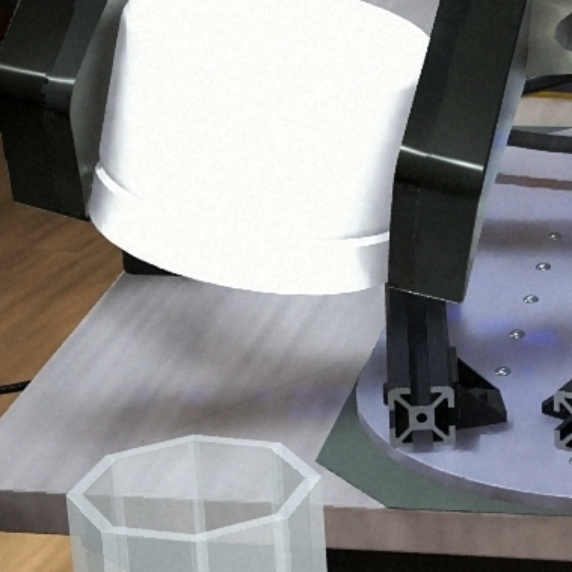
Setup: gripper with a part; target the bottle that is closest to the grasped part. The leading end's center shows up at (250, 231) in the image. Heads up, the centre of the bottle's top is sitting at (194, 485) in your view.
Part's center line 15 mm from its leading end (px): (276, 73)
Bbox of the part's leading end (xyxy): [88, 172, 408, 297]
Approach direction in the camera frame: [0.03, 0.92, 0.39]
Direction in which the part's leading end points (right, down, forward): [-0.19, 0.90, 0.39]
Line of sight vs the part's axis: 70 degrees
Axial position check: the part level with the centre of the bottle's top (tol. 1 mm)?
No
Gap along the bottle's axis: 25.2 mm
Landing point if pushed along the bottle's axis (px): (266, 484)
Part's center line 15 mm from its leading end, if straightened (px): (239, 70)
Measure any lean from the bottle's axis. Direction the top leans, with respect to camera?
Toward the camera.
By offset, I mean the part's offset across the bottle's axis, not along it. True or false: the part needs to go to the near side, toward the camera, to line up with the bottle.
False
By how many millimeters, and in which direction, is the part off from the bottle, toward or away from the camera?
0.9 mm toward the camera
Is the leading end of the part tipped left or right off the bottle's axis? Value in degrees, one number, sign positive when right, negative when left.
-12
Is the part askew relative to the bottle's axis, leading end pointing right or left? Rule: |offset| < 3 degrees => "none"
Left
